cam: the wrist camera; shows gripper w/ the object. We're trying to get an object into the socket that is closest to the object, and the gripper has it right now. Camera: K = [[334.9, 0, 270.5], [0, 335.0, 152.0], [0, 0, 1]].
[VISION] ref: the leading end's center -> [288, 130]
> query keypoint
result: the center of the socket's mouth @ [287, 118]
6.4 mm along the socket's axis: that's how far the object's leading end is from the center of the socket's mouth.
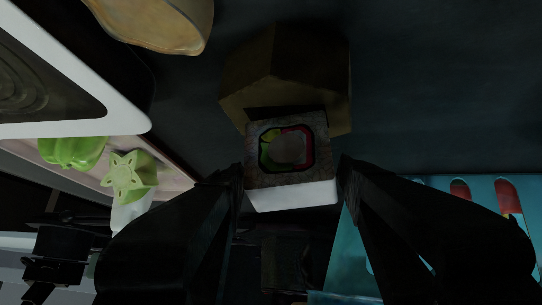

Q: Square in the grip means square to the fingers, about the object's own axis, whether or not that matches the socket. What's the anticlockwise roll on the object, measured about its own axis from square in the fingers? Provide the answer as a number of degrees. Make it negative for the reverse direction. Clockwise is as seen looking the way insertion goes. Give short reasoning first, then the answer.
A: Across its leading end, its midline runs from [250, 136] to [326, 124]
Square in the fingers, that would run from [249, 131] to [326, 129]
So it's rolled about 11° anticlockwise
Final answer: 11

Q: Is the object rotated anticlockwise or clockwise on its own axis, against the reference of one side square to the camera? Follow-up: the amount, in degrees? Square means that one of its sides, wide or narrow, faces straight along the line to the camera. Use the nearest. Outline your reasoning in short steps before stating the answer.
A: Across its leading end, its midline runs from [250, 136] to [326, 124]
Square to the camera, that would run from [249, 133] to [326, 127]
So it's rolled about 7° anticlockwise
Final answer: 7 degrees anticlockwise

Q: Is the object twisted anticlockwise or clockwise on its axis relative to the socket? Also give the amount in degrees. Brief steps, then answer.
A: Across its leading end, its midline runs from [250, 136] to [326, 124]
Matched to the socket, that would run from [251, 136] to [326, 123]
So it's rolled about 2° clockwise
Final answer: 2 degrees clockwise

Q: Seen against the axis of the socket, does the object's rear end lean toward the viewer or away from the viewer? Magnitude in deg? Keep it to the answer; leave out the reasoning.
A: 13 degrees toward

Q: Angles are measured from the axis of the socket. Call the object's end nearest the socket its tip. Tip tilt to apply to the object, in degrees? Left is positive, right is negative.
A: -7°

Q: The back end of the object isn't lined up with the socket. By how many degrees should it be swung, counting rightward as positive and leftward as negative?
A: -7°

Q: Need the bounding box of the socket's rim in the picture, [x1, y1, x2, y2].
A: [242, 103, 329, 130]

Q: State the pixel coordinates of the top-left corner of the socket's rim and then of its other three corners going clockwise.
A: [242, 107], [324, 103], [329, 128], [256, 130]

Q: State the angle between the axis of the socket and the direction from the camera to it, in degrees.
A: 61

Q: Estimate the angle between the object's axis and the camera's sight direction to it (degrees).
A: 51

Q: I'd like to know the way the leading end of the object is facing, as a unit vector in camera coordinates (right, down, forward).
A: [-0.02, -0.81, 0.59]

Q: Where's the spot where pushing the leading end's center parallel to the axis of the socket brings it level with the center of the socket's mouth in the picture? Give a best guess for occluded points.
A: [289, 118]

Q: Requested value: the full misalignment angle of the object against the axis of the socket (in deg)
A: 15
